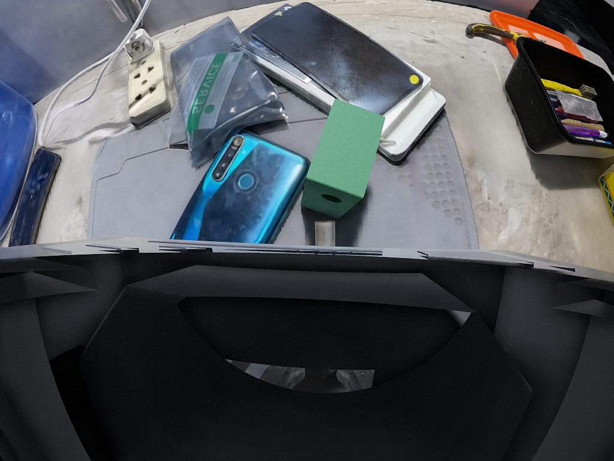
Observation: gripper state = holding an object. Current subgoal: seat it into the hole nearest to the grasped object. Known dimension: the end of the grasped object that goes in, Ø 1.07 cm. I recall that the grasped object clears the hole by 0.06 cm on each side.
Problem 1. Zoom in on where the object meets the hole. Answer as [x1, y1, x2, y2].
[280, 150, 380, 250]
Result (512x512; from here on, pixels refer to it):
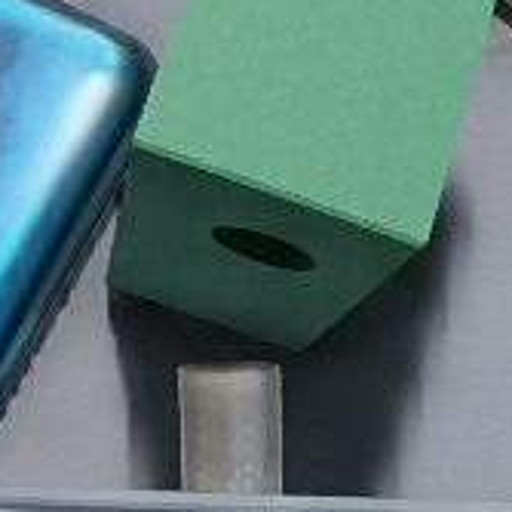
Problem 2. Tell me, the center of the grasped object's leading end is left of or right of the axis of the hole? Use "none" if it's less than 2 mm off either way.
none
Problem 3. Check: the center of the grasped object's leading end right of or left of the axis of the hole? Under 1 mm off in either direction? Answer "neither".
neither
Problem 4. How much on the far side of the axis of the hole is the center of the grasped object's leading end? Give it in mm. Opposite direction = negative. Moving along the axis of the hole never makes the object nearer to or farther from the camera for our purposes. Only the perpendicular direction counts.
0.3
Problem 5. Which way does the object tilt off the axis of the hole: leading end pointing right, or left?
Left
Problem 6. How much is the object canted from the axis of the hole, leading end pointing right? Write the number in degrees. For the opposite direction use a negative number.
-19.6
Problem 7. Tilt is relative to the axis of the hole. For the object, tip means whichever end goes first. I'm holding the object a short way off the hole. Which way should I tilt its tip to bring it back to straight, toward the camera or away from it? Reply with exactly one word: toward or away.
away
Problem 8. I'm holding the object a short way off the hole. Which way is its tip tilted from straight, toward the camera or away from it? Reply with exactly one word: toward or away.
toward
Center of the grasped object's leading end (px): x=229, y=367
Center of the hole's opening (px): x=263, y=249
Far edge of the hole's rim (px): x=259, y=262
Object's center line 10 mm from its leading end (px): x=231, y=461
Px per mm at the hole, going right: 9.2
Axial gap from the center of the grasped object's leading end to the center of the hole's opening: 13.4 mm
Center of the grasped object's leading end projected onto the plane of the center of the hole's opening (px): x=267, y=251
